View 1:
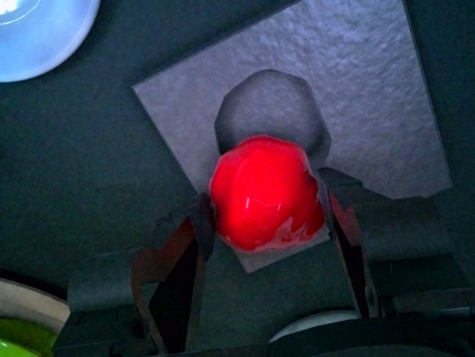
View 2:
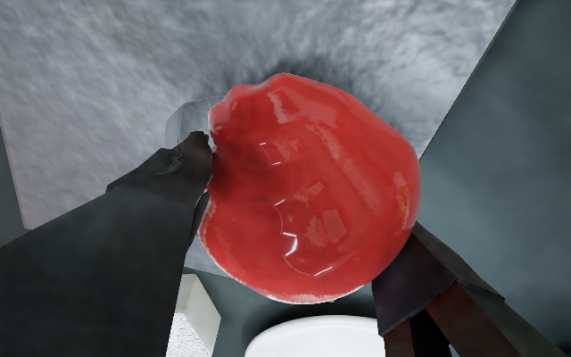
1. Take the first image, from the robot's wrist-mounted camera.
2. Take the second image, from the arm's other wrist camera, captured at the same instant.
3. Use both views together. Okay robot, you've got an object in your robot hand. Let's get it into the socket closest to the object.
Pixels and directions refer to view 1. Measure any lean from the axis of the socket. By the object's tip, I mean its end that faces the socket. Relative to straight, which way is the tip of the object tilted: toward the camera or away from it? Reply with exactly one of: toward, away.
away
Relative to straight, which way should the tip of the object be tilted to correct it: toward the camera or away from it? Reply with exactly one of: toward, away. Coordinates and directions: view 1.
toward
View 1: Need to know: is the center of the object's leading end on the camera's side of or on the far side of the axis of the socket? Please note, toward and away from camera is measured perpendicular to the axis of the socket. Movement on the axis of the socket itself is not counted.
far side
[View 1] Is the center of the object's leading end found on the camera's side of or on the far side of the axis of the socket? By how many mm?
far side, 21 mm
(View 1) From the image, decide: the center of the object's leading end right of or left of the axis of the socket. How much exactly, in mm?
left, 10 mm
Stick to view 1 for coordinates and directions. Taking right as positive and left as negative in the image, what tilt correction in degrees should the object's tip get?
-7°
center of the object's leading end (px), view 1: [268, 193]
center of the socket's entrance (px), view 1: [273, 133]
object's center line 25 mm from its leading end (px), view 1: [268, 225]
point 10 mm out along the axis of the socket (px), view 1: [276, 141]
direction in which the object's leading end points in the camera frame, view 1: [0.07, -0.46, 0.89]
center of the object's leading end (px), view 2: [296, 177]
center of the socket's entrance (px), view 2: [239, 184]
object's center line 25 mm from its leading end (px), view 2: [299, 267]
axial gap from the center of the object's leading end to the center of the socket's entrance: 14 mm
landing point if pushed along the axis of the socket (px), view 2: [300, 144]
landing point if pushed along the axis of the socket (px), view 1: [264, 179]
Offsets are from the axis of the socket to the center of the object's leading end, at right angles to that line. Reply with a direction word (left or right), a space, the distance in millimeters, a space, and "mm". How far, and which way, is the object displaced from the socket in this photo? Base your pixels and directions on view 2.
right 14 mm
